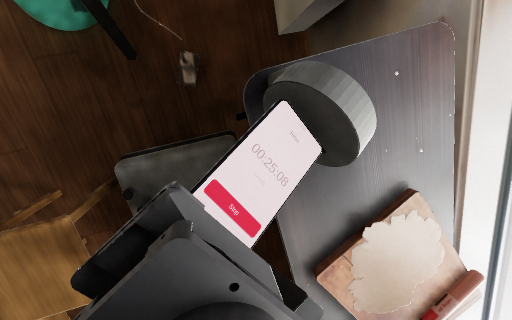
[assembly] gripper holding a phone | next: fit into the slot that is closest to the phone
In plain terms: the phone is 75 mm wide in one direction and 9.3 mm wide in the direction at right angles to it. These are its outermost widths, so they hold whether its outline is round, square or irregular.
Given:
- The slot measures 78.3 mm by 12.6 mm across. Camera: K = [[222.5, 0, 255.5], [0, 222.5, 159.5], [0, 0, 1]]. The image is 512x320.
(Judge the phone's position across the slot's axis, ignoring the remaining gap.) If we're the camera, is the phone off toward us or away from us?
toward us
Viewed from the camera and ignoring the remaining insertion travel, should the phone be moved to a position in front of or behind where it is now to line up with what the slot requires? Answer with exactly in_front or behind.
behind
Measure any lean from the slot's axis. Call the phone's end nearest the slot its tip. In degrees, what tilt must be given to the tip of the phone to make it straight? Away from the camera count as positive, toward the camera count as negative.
-5°
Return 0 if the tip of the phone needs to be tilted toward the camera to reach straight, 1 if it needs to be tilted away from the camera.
0
